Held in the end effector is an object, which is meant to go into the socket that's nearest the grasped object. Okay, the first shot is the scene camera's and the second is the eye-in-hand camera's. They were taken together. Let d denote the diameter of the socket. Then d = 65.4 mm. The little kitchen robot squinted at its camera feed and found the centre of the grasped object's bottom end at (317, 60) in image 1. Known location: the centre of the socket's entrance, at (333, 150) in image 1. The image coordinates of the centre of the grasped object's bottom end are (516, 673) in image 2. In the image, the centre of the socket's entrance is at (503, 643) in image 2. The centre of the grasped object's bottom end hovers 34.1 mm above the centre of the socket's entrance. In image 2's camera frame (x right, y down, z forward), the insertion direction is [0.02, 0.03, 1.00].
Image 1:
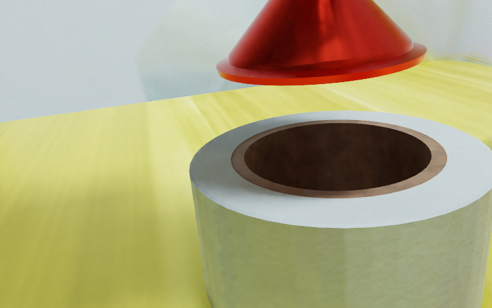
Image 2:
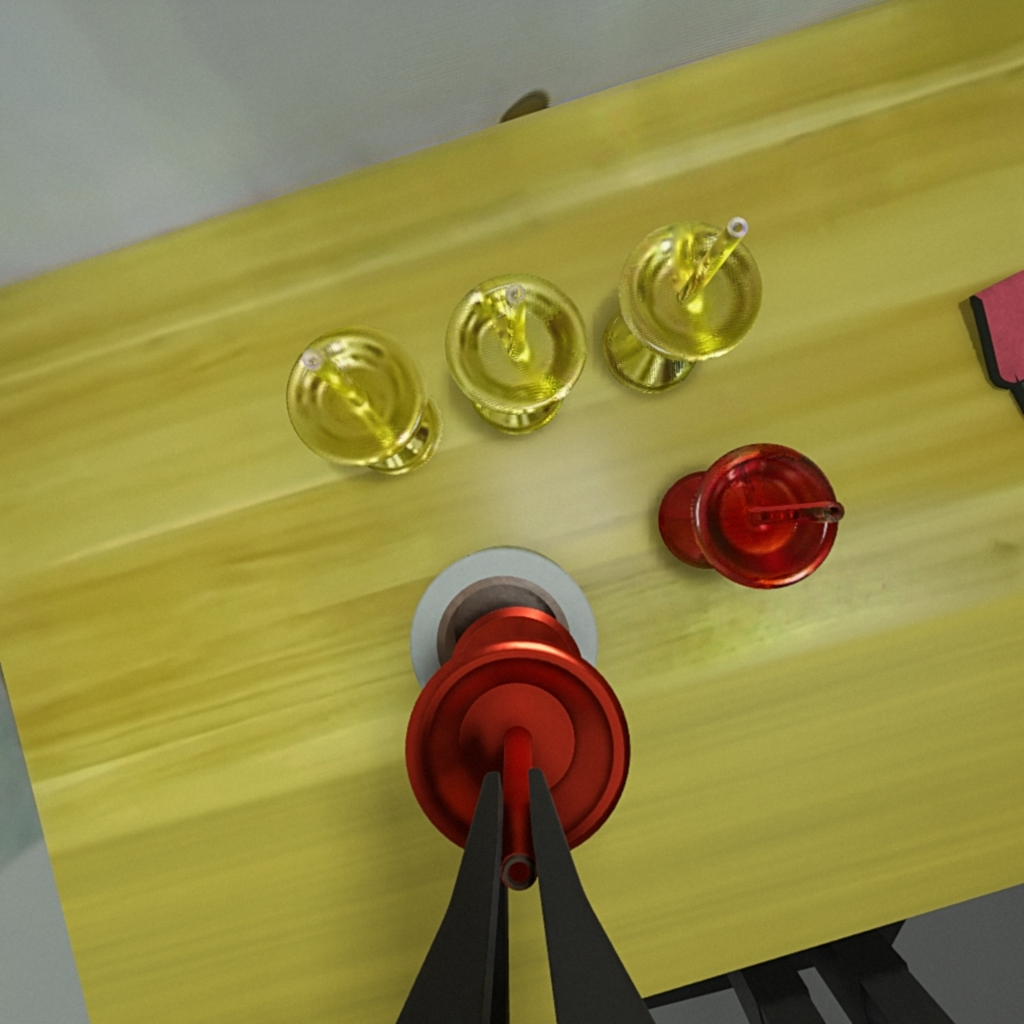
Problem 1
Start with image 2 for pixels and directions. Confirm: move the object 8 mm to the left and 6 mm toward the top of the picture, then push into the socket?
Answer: Yes. It's already straight, so go ahead.
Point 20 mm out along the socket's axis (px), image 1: (333, 96)
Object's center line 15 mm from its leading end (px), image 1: (315, 11)
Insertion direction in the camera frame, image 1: [0.08, 0.93, 0.36]
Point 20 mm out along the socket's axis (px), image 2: (502, 652)
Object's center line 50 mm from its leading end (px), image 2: (517, 717)
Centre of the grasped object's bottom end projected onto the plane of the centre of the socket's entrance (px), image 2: (517, 654)
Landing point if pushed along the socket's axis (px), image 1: (319, 159)
